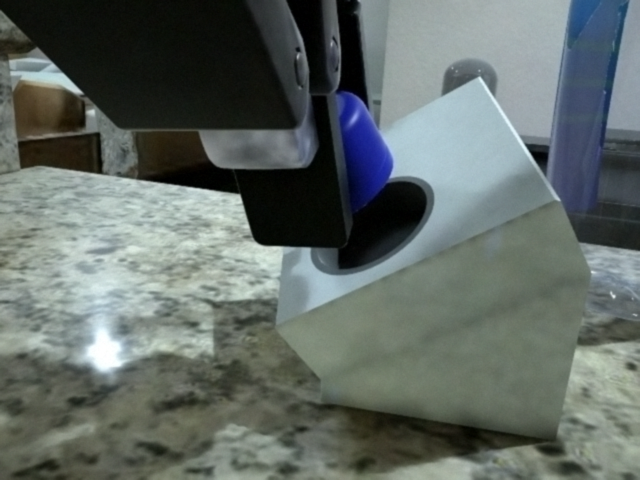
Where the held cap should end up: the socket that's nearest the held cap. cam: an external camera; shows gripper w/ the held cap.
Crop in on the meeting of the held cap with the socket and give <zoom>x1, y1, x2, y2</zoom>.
<zoom>230, 100, 470, 340</zoom>
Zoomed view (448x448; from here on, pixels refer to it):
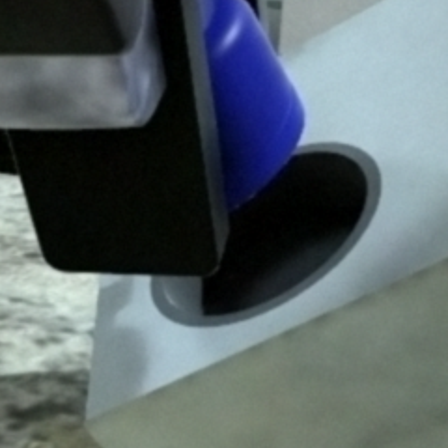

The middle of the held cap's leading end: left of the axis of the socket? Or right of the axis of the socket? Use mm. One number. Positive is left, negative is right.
2

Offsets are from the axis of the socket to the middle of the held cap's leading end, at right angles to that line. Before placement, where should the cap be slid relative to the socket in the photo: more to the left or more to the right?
It should be slid more to the right.

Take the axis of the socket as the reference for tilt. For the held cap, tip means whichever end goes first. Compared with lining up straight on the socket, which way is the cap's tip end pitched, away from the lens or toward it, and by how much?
Away from the lens, 3°

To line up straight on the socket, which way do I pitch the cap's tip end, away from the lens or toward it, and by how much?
Toward the lens, 3°

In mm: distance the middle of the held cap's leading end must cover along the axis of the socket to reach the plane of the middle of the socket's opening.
15 mm

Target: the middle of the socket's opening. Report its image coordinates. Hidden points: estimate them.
(260, 229)

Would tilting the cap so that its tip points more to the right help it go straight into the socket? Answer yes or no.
yes

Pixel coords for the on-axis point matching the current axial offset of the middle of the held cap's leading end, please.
(206, 148)

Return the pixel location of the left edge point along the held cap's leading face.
(96, 220)

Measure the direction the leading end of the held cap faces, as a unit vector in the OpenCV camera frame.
[0.46, 0.70, 0.55]

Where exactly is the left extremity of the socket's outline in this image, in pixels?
(164, 294)

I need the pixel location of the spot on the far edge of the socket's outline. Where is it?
(229, 184)

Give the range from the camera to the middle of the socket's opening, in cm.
14.7 cm

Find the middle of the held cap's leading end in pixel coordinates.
(196, 159)

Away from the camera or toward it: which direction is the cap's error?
Toward the camera.
